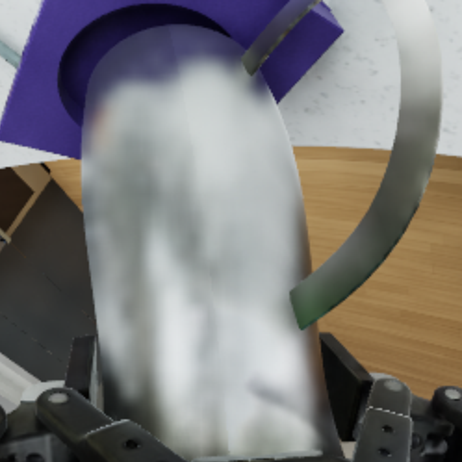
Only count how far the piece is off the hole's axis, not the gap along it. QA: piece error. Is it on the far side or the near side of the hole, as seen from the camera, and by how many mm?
Far side, 6 mm
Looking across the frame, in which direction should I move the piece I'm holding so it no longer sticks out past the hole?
To the left.
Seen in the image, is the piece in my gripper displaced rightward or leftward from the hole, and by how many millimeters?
Rightward, 10 mm
